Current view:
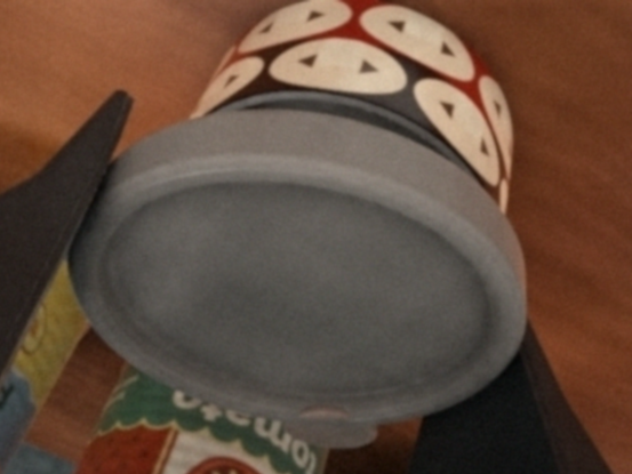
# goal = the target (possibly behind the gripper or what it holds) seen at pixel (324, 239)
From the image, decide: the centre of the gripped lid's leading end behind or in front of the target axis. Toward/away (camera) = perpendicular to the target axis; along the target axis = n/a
in front
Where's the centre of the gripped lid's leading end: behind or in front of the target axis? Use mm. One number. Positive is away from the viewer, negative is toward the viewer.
-12
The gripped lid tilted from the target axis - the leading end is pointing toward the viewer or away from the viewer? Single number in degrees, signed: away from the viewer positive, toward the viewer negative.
-6
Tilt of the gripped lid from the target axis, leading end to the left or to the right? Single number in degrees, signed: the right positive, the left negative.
-7
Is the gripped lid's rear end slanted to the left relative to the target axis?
no
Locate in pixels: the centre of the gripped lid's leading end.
[299, 272]
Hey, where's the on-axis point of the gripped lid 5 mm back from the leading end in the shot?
[295, 298]
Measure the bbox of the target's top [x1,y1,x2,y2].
[159, 90, 500, 352]
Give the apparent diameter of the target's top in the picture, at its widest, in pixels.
350
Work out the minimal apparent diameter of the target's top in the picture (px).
252
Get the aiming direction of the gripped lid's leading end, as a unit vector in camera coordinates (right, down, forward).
[0.13, -0.79, 0.59]
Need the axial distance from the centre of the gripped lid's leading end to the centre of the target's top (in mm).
21
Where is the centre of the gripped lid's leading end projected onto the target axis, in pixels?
[296, 324]
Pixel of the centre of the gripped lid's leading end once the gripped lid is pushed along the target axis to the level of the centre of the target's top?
[328, 187]
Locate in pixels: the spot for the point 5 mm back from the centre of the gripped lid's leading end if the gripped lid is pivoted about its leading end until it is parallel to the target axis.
[292, 295]
